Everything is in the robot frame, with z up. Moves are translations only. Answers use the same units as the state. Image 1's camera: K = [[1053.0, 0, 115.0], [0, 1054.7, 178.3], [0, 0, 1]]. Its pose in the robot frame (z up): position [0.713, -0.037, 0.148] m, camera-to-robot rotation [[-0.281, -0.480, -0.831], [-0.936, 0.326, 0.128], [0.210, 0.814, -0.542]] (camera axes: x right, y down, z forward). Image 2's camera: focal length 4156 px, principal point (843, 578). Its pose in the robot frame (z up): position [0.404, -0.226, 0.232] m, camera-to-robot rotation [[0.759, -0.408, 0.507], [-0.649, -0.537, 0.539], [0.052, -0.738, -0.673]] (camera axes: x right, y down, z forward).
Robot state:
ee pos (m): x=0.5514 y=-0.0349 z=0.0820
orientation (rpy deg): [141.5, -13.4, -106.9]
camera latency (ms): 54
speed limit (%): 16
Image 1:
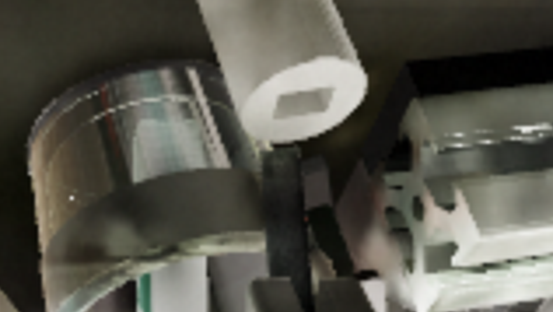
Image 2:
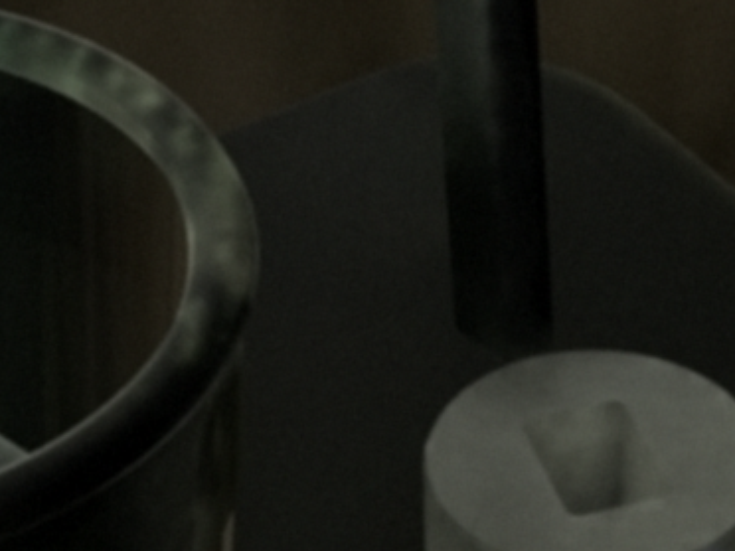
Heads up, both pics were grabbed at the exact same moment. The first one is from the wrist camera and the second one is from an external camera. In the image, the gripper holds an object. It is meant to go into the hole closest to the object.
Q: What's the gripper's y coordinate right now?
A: -0.0349
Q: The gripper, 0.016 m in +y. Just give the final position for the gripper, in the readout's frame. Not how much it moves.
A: x=0.5514 y=-0.0189 z=0.0820
